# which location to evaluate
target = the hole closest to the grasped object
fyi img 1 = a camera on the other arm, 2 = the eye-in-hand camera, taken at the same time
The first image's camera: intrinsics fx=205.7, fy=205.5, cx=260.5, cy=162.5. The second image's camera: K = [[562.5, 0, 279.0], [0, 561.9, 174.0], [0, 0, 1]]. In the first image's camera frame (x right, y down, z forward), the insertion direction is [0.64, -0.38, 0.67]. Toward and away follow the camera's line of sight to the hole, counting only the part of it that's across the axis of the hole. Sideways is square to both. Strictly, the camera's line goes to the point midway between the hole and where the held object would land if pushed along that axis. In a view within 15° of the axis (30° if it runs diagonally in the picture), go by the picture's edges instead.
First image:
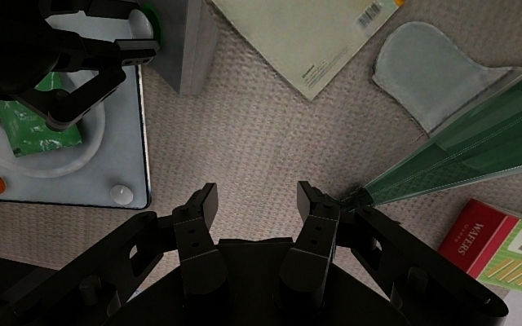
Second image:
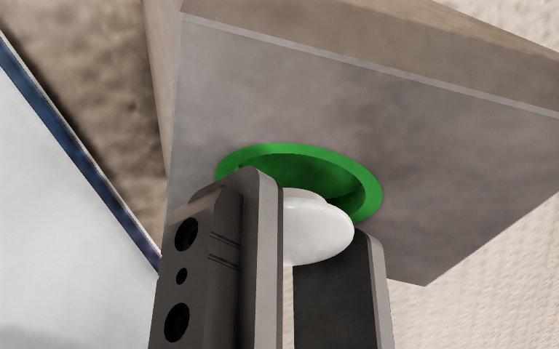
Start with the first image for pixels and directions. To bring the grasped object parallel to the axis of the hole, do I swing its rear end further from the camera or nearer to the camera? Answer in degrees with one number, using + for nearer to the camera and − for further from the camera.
-9
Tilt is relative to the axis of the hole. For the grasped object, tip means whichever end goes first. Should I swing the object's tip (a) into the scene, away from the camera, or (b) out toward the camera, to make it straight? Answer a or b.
b
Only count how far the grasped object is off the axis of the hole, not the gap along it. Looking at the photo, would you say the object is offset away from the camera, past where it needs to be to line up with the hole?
Yes
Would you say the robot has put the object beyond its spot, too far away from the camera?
Yes
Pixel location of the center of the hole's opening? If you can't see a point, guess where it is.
(151, 28)
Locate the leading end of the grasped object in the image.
(146, 29)
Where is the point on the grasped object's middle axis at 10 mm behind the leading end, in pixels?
(136, 29)
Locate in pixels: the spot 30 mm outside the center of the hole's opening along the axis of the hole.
(116, 26)
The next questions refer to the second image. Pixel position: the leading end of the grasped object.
(285, 210)
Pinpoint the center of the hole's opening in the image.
(297, 191)
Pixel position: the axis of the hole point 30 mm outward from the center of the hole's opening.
(277, 320)
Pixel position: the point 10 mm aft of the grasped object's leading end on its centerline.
(286, 250)
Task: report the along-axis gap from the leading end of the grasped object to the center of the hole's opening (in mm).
4.4
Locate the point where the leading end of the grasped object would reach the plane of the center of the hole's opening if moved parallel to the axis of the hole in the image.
(288, 193)
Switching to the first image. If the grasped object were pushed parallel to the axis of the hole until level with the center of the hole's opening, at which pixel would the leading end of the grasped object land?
(151, 30)
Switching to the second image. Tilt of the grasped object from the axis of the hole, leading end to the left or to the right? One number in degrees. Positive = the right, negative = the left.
-9
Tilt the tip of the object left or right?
Right
